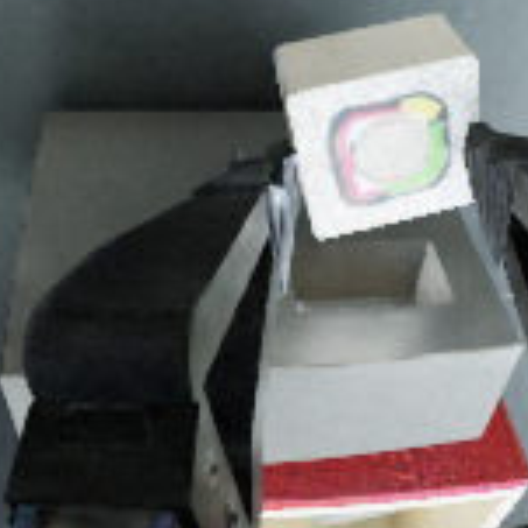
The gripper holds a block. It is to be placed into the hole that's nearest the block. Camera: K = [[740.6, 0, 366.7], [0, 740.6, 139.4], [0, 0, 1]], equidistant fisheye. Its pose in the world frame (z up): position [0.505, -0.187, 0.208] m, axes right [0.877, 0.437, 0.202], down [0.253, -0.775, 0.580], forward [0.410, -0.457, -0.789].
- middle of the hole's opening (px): (368, 273)
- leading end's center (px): (387, 192)
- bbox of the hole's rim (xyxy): [283, 238, 456, 314]
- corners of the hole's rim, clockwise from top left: (283, 244), (429, 238), (456, 302), (298, 314)
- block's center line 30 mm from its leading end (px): (375, 77)
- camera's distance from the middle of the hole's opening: 18.4 cm
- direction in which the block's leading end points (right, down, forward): [0.10, 0.81, 0.57]
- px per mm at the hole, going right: 4.1
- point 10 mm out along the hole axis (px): (375, 244)
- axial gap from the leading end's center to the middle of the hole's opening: 26.1 mm
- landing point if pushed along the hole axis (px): (369, 274)
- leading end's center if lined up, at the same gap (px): (386, 192)
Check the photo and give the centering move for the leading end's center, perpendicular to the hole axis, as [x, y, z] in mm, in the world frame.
[-0.2, -0.1, -0.2]
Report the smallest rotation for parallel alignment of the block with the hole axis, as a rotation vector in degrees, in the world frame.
[2, 1, -14]
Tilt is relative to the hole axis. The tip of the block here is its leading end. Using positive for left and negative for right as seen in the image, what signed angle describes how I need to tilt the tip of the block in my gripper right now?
14.4°
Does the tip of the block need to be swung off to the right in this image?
No.
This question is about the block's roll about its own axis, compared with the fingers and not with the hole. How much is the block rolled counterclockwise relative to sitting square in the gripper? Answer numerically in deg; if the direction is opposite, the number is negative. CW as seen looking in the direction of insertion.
9.8
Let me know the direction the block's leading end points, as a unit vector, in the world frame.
[0.53, -0.85, 0.04]
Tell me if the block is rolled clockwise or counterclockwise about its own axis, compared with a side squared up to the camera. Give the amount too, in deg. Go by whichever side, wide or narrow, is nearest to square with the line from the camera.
counterclockwise, 11.0°
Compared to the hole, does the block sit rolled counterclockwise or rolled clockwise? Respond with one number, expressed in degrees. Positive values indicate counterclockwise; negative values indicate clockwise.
0.3
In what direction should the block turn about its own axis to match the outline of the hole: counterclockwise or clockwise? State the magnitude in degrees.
clockwise, 0.3°
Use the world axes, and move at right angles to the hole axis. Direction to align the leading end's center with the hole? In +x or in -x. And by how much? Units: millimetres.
-x, 0.2 mm
